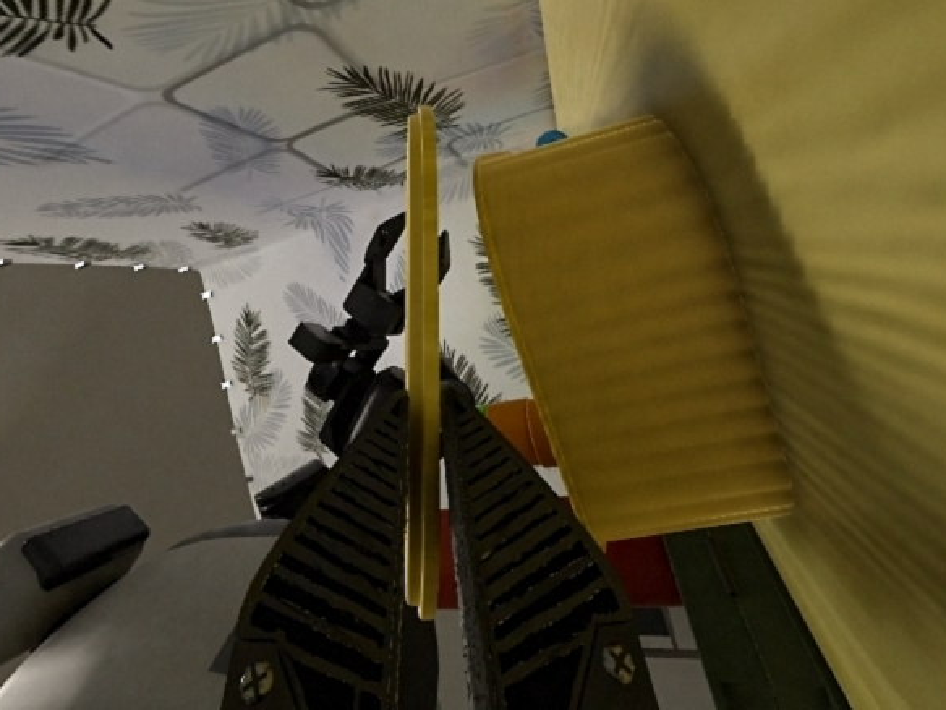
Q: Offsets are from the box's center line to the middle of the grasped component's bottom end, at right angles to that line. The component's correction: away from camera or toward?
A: Away from the camera.

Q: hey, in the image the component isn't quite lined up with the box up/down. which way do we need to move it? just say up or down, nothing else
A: up

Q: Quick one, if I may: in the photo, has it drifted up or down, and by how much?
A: Down, 4 mm

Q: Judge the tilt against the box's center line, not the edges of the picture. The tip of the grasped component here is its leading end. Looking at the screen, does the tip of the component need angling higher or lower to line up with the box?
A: Higher

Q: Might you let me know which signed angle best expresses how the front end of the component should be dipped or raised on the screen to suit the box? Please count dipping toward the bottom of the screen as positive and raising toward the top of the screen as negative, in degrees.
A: -14°

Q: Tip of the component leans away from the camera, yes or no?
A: Yes
